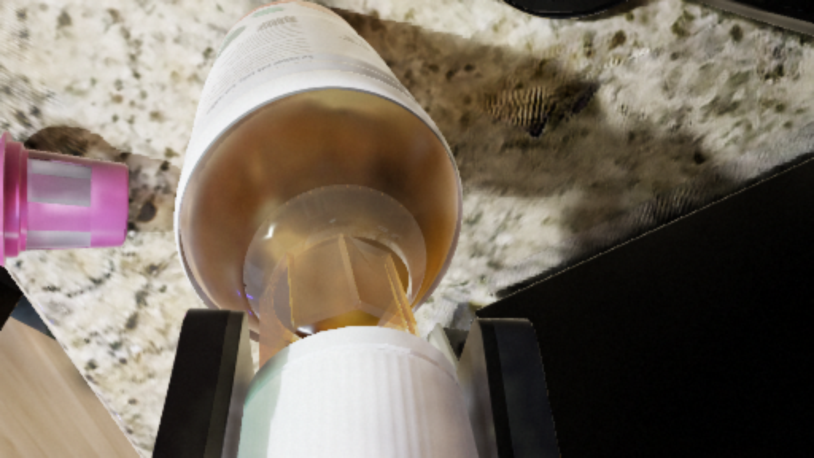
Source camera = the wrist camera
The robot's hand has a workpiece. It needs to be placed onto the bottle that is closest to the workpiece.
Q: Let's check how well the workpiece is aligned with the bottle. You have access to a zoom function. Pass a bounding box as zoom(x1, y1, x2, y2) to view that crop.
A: zoom(190, 118, 530, 458)
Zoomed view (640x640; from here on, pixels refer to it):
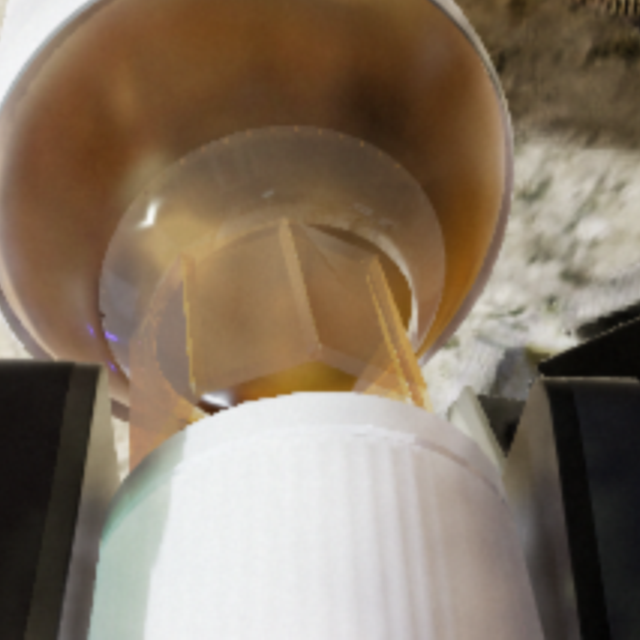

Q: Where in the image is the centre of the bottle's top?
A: [297, 483]

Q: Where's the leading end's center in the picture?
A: [309, 544]

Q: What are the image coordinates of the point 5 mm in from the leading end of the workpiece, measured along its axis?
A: [314, 600]

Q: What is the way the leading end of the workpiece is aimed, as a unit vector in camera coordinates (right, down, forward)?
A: [-0.14, -0.56, 0.82]

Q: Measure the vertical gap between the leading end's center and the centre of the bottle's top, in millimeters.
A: 7 mm

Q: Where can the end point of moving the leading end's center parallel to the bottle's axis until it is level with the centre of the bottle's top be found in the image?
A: [296, 482]

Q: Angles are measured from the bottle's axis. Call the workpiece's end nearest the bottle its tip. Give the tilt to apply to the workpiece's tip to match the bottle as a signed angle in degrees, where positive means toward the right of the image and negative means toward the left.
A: -5°

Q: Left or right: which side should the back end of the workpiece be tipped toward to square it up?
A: Right

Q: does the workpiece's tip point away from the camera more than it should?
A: no

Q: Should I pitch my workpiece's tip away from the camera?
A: Yes.

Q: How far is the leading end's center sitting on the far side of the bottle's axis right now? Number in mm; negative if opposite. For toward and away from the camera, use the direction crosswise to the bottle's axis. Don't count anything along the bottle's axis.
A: 0
